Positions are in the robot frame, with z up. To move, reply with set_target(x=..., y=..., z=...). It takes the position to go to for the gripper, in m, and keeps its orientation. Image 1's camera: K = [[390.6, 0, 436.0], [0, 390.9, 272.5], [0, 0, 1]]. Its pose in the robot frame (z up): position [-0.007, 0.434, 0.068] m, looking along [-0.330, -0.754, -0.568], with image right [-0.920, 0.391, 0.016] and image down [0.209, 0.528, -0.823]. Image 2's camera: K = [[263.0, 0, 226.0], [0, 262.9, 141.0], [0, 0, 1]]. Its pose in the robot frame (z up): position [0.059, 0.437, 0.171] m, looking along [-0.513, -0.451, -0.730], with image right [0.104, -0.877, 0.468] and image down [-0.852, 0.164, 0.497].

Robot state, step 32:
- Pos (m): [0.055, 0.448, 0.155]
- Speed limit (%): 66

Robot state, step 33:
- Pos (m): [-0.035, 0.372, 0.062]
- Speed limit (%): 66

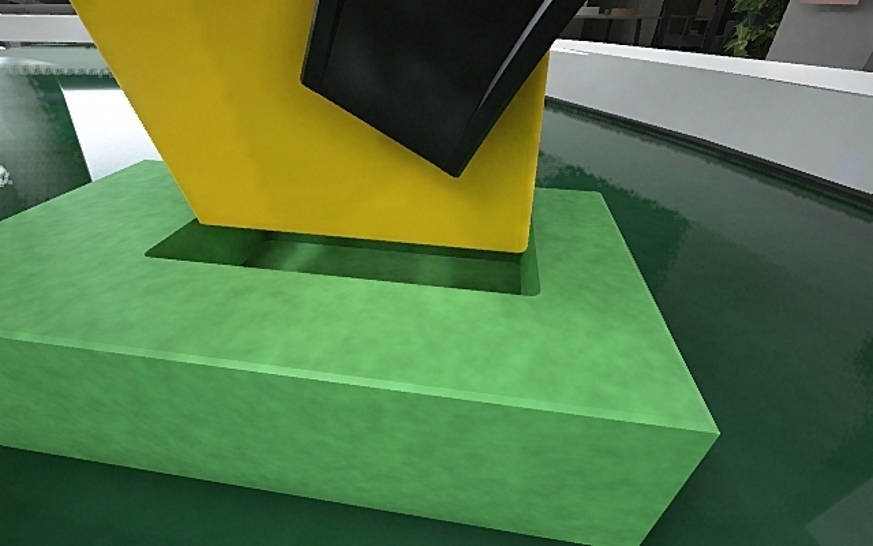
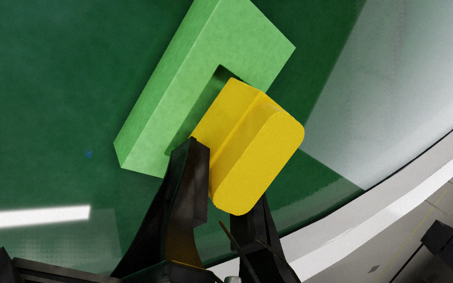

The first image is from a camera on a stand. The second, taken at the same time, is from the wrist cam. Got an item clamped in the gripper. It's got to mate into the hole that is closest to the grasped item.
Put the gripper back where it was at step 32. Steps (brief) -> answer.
Now at [-0.035, 0.372, 0.062]
Move by [0.090, 0.076, 0.093]
x: -0.035 + 0.090 = 0.055
y: 0.372 + 0.076 = 0.448
z: 0.062 + 0.093 = 0.155
Answer: set_target(x=0.055, y=0.448, z=0.155)
